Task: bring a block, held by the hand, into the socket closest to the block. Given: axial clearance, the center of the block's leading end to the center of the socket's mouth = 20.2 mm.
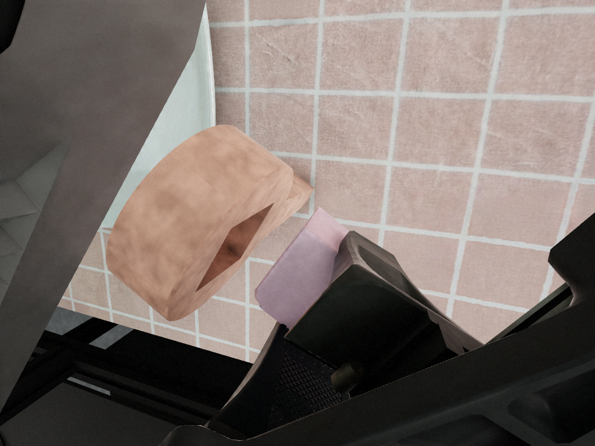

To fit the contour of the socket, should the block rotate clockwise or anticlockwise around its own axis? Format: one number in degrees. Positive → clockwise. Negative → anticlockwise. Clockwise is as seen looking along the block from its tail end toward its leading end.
-10
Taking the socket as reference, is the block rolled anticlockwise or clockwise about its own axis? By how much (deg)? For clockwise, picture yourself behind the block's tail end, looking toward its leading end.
10 deg clockwise
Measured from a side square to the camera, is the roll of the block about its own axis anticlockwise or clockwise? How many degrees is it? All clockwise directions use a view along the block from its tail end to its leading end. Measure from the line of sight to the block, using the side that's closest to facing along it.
20 deg anticlockwise
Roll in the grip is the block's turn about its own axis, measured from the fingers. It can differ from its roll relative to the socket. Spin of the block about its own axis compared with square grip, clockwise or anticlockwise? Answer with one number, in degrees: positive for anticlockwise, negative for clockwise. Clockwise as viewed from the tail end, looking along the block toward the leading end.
-9
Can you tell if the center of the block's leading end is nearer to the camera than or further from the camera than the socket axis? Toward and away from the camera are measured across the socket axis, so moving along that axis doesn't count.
nearer
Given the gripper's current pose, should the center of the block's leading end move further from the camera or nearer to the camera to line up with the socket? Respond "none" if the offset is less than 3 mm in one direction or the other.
further
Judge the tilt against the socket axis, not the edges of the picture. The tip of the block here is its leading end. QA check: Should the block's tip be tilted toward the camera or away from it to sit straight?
The tip should be tilted 7° away from the camera.
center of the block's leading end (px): x=286, y=248
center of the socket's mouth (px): x=236, y=245
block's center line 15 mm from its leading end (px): x=316, y=272
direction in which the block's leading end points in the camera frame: [-0.79, -0.61, 0.01]
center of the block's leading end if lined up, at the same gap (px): x=272, y=273
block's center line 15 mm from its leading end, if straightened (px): x=317, y=272
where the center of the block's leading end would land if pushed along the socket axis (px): x=246, y=217
